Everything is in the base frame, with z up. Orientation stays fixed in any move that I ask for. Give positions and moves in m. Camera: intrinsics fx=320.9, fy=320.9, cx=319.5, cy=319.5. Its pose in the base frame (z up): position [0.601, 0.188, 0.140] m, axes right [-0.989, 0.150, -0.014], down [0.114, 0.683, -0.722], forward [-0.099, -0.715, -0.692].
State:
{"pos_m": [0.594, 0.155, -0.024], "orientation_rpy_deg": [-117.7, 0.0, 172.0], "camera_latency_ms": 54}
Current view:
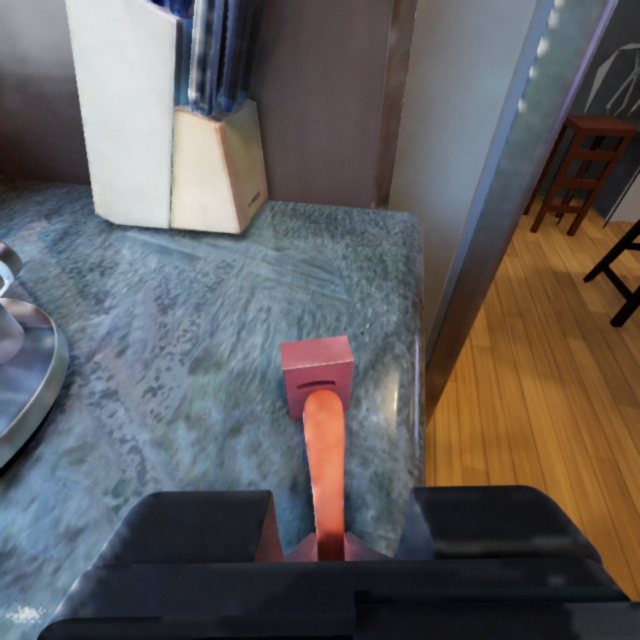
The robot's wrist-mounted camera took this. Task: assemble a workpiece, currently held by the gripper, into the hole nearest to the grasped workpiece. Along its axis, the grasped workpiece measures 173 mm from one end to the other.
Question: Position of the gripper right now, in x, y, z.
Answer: [0.594, 0.155, -0.024]
